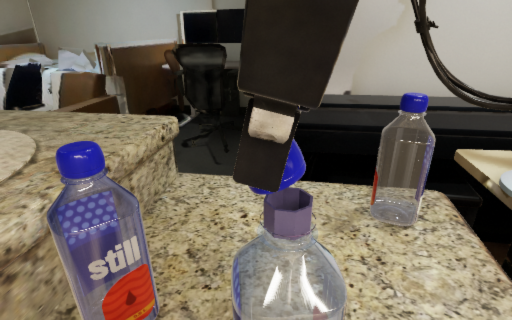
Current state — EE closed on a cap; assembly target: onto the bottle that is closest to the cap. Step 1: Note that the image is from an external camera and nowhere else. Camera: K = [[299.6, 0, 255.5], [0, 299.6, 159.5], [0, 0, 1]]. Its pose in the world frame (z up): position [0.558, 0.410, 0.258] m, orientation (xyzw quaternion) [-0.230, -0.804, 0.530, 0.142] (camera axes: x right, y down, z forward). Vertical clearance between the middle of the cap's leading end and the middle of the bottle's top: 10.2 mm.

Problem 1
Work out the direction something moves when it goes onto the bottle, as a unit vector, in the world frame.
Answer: [0.00, 0.00, -1.00]

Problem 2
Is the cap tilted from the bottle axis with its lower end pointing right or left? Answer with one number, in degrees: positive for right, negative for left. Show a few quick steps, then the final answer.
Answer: Lower end at x=278, y=178
10 mm back along its center line: x=271, y=162
If it were straight, that would be at x=279, y=161
The difference has a component of 7.9 px left
At about 1.98 px/mm, that's 7.9 / 1.98 = 4.0 mm
Its tail end leans asin(4.0 / 10) = 24° that way, so its lower end points right
Answer: +24

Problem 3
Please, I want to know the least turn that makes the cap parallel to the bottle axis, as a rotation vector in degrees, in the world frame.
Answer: [-16, -17, 0]

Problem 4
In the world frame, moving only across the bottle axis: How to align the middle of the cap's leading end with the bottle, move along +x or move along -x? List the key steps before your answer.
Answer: Move right ≈ 5.3 mm, along [-0.80, 0.60, 0.00]
Move to the far side ≈ -2.2 mm, along [-0.60, -0.80, 0.00]
x: 5.3 × -0.8 + -2.2 × -0.6 = -2.9 mm
Answer: -x

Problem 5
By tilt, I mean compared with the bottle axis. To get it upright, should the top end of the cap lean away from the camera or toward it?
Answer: toward

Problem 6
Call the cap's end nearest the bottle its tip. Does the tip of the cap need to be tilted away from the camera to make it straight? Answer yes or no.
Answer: yes
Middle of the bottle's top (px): x=288, y=198
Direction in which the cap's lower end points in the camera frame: [0.41, 0.86, 0.29]
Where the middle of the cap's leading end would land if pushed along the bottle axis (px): x=278, y=195
